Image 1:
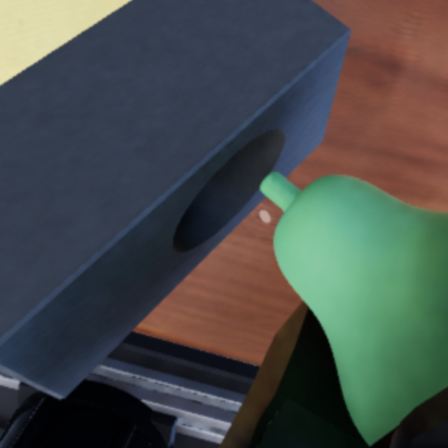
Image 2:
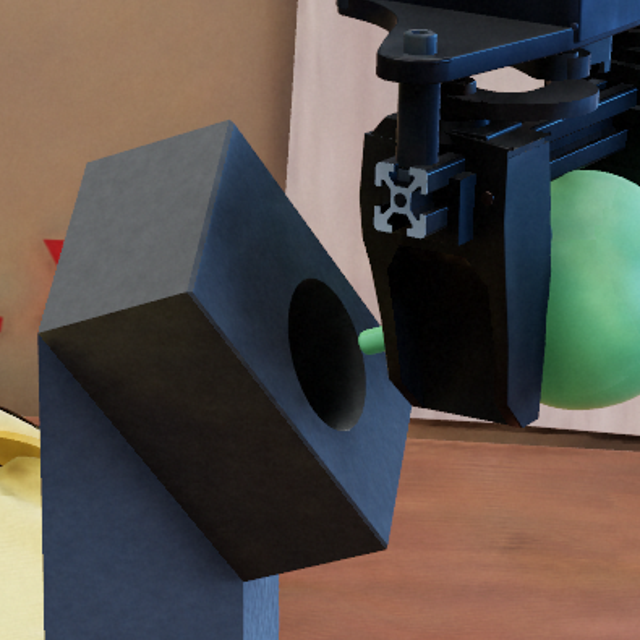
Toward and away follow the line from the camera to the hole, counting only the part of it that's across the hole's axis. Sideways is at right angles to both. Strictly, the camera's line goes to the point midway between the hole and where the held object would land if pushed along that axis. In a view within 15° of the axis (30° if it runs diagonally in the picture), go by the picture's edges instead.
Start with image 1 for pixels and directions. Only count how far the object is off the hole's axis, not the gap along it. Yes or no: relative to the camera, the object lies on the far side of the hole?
No

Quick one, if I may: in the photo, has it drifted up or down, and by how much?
Up, 5.2 mm

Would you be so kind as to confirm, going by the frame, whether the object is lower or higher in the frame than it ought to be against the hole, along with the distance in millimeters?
Higher, 5.2 mm

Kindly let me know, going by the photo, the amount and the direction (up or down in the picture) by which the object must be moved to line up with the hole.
Down, 5.2 mm
